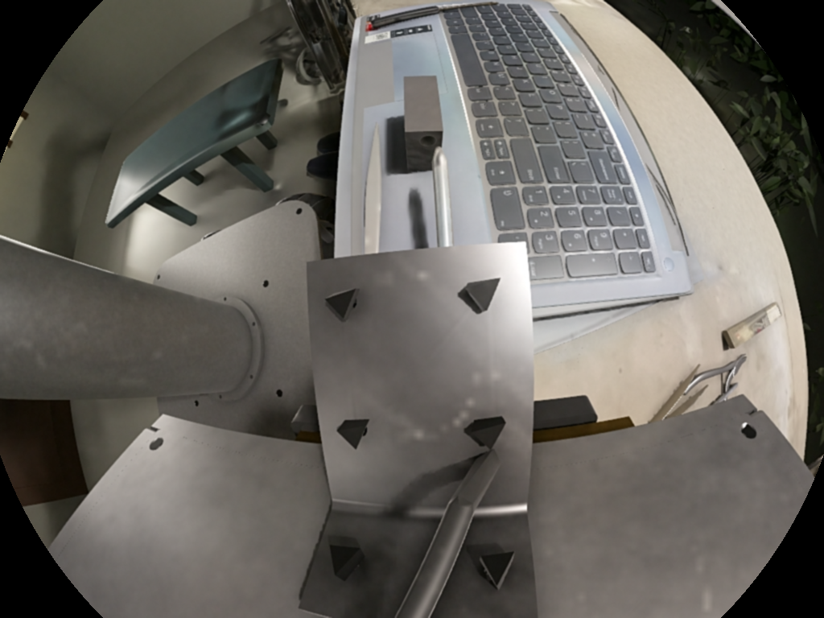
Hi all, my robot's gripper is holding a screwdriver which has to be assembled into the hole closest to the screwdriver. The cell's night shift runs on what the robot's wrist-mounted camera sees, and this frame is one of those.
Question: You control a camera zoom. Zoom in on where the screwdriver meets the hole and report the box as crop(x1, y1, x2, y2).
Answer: crop(390, 90, 500, 200)
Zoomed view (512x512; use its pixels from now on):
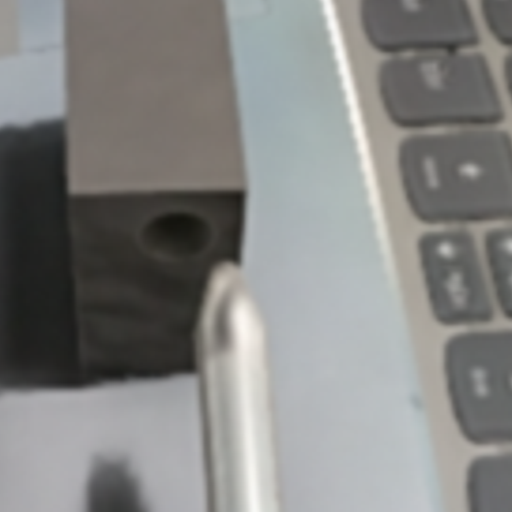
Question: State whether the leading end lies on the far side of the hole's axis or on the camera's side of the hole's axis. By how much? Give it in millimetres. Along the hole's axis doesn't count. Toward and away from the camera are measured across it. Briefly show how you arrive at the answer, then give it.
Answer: Leading end at [224, 260], hole at [176, 236]
Gap along the axis ≈ 11.8 mm
Pushed straight in, it lands at [217, 186]
Its miss has a component of 47.5 px towards the camera
Scale that way ≈ 5.43 px/mm
Offset = 47.5 / 5.43 = 8.7 mm
Answer: camera's side, 8.7 mm
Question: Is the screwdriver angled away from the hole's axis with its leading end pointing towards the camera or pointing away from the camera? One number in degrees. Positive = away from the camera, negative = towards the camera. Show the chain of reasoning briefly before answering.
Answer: Leading end at [224, 260]
20 mm back along its center line: [237, 420]
If it were straight, that would be at [237, 403]
The difference has a component of 19.2 px away from the camera
At about 5.15 px/mm, that's 19.2 / 5.15 = 3.7 mm
Its back end leans asin(3.7 / 20) = 11° that way, so its leading end points towards the camera
Answer: -11
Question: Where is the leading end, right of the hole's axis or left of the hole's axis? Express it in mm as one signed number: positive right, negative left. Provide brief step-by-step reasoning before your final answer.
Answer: Leading end at [224, 260], hole at [176, 236]
Gap along the axis ≈ 11.8 mm
Pushed straight in, it lands at [217, 186]
Its miss has a component of 44.9 px right
Scale that way ≈ 8.61 px/mm
Offset = 44.9 / 8.61 = 5.2 mm
Answer: 5.2
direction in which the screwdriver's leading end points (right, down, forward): [-0.04, -1.00, -0.02]
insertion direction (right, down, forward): [-0.03, -0.99, 0.16]
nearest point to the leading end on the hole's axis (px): [182, 310]
